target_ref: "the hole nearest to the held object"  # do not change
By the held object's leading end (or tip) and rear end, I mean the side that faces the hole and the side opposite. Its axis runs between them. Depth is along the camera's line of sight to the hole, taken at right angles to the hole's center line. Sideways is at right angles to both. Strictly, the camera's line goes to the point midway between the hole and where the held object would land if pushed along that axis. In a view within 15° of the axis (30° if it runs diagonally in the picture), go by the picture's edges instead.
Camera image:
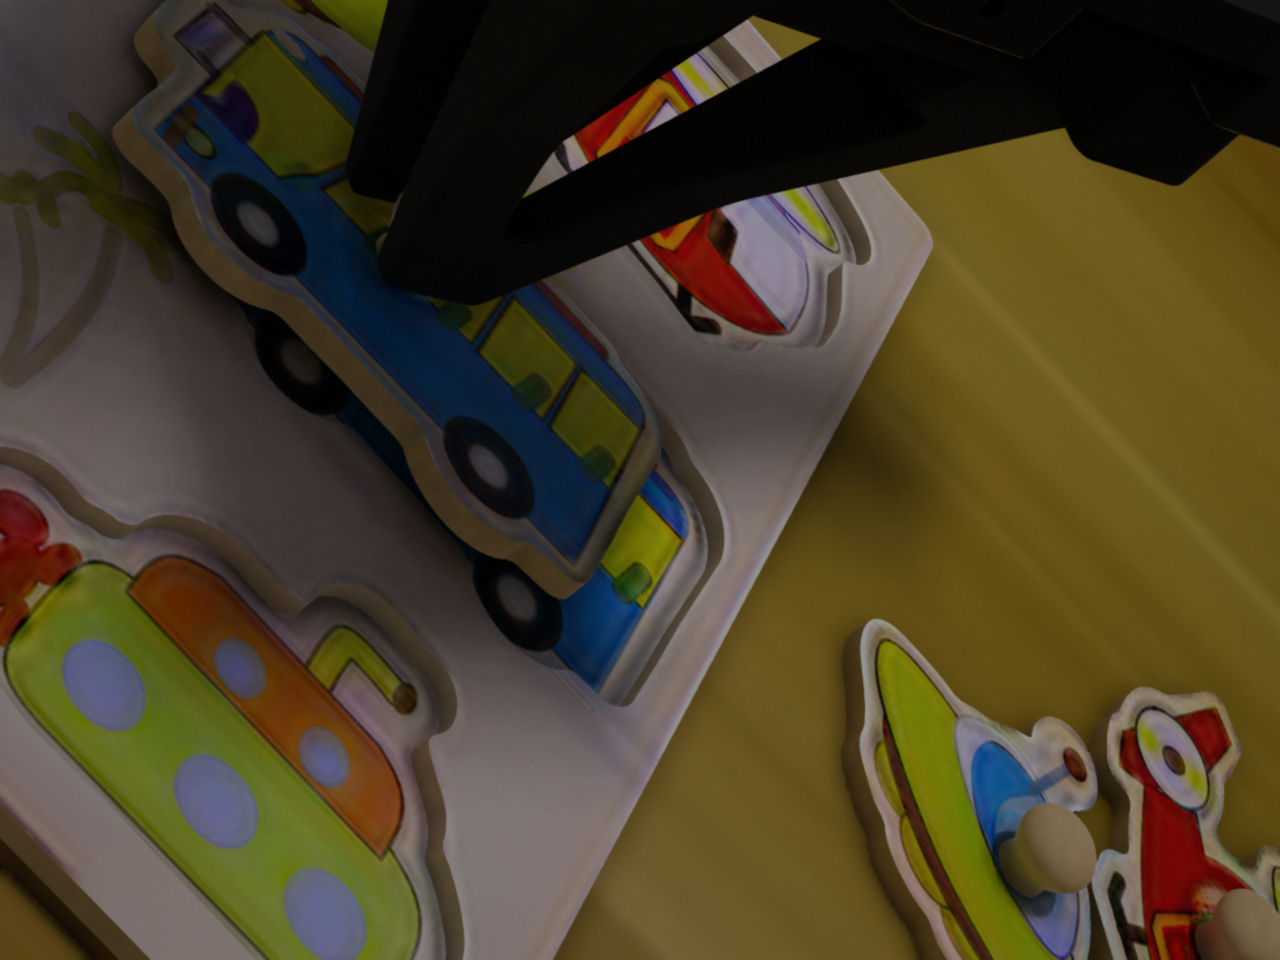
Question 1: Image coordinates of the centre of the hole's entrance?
(458, 375)

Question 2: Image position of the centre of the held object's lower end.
(376, 281)

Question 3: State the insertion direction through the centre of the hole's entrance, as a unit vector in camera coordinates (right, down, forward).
[-0.67, 0.48, 0.56]

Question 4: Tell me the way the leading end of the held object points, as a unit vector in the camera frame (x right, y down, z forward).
[-0.69, 0.55, 0.47]

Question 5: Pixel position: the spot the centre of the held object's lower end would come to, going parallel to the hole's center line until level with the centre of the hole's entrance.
(354, 300)

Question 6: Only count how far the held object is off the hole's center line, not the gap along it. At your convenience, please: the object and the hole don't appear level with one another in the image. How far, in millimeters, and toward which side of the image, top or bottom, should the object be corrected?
Toward the bottom, 14.4 mm

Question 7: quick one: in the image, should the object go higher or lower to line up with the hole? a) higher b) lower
b

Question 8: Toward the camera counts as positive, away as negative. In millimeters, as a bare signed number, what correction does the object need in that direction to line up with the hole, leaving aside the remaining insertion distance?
-6.7

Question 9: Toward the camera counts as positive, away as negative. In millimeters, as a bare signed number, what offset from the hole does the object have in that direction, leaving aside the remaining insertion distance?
6.7

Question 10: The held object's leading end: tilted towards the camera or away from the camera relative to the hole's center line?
Towards

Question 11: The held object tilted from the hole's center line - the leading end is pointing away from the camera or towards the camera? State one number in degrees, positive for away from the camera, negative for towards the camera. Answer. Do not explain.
-7

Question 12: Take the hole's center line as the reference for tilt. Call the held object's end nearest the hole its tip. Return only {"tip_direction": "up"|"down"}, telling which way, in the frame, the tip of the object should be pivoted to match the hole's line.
{"tip_direction": "up"}

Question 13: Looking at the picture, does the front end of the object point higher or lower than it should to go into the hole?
lower
